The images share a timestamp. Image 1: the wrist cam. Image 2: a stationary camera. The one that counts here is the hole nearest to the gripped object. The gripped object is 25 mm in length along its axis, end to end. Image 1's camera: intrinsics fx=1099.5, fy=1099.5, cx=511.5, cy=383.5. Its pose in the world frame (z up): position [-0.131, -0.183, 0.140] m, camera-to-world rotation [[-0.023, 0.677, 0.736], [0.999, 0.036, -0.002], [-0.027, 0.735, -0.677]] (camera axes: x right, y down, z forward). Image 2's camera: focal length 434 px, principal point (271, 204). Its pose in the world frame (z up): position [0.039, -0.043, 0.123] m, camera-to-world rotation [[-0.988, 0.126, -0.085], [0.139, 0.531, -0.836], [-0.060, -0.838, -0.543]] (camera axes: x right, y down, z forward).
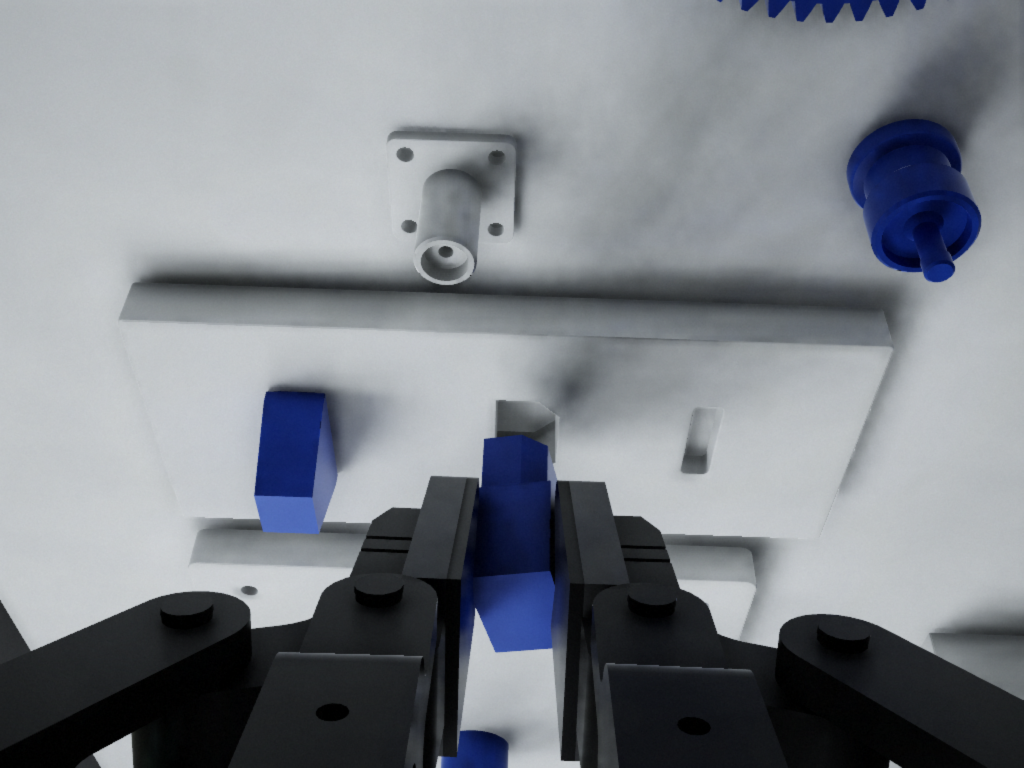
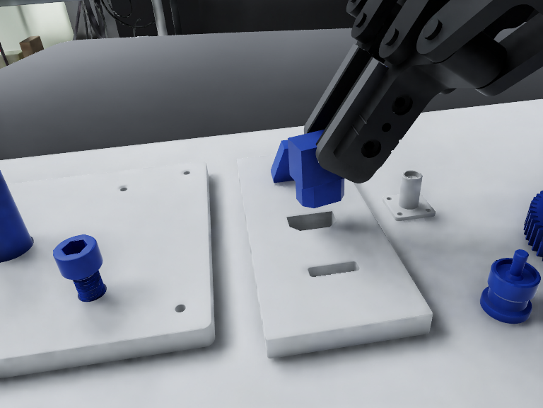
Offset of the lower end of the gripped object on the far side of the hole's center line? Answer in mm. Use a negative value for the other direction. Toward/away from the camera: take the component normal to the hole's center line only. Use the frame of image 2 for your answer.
1.1
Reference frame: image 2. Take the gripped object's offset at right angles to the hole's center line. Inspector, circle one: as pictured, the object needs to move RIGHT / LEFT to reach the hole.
Left
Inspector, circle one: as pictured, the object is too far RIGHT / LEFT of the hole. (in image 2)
Right
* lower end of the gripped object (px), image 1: (524, 470)
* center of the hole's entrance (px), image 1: (526, 439)
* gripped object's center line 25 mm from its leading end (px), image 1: (521, 611)
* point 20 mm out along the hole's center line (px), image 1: (523, 540)
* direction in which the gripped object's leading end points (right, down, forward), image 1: [0.03, -0.74, 0.67]
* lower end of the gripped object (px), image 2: (322, 198)
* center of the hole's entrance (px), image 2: (312, 221)
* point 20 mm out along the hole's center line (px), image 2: (311, 176)
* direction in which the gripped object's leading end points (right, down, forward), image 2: [0.07, 0.84, 0.54]
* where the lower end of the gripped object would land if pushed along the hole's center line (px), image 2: (322, 219)
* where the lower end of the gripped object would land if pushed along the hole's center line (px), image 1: (526, 423)
